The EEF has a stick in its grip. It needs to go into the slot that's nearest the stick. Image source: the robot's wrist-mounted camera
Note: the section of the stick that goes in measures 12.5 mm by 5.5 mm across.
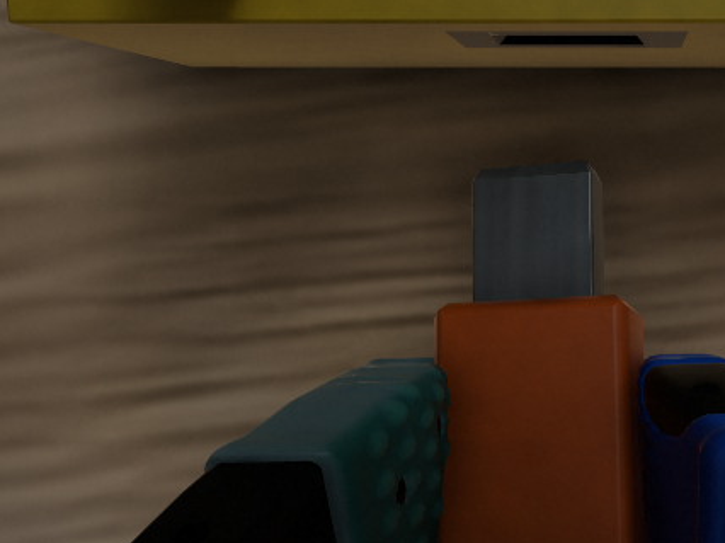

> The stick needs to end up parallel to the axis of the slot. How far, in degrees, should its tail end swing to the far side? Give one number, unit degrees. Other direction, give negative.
15
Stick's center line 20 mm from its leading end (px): (540, 362)
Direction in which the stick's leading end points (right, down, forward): [-0.02, -1.00, 0.10]
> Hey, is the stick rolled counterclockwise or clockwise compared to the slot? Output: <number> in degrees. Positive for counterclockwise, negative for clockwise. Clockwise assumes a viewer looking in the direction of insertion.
11
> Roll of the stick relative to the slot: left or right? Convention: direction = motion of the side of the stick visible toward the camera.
Left
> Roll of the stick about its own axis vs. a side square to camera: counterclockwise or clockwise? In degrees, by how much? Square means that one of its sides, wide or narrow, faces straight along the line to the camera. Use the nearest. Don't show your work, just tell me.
15° counterclockwise
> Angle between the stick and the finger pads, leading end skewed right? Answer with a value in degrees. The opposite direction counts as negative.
0
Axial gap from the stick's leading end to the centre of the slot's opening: 13 mm
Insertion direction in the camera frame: [0.00, -0.99, -0.17]
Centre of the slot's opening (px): (569, 40)
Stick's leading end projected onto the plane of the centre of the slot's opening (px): (536, 34)
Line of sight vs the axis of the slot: 84°
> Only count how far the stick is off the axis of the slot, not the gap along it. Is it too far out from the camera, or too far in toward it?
Too far in toward the camera, 5 mm.
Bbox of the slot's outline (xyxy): [495, 35, 640, 44]
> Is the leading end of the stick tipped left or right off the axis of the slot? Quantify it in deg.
1° left
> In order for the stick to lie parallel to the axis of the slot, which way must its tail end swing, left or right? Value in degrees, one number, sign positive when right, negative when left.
-1
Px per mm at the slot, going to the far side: 1.1
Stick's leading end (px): (537, 168)
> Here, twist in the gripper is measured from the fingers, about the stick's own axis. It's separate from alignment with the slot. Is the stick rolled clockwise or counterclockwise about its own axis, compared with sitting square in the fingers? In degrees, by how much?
11° counterclockwise
